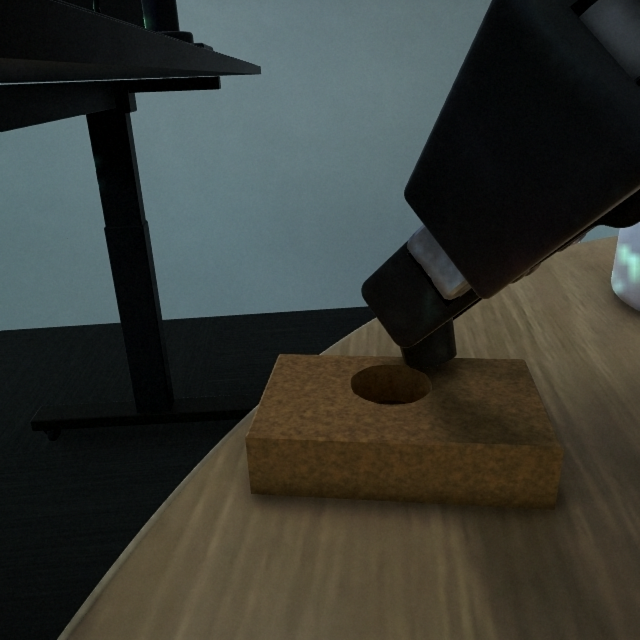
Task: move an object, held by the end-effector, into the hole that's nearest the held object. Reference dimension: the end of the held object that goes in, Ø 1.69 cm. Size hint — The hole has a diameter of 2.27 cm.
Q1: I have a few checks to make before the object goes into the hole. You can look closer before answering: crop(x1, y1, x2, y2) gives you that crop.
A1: crop(340, 230, 600, 490)
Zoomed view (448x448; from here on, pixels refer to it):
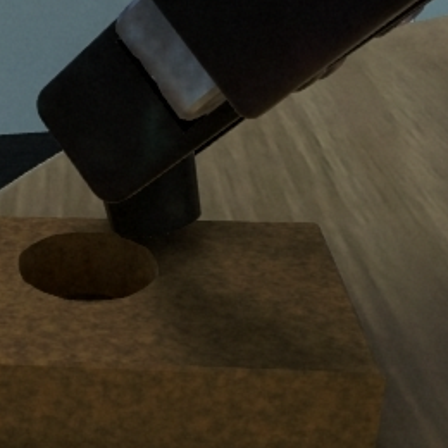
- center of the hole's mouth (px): x=87, y=264
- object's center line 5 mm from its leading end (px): x=150, y=192
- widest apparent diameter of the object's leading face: 94 px
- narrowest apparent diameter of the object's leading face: 31 px
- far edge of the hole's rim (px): x=90, y=231
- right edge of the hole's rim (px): x=159, y=267
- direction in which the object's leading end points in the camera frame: [0.23, 0.94, 0.24]
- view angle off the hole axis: 60 deg
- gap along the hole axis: 3.1 mm
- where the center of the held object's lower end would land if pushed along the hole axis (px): x=155, y=236
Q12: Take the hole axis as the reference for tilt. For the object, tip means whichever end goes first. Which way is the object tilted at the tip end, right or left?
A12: Right
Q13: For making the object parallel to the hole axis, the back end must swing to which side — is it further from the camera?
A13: no
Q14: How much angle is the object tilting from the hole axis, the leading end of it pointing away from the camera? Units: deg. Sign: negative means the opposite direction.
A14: -7
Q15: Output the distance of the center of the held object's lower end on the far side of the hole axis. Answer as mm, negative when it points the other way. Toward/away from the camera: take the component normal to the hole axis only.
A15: 10.7
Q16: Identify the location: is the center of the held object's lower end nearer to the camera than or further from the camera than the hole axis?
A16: further
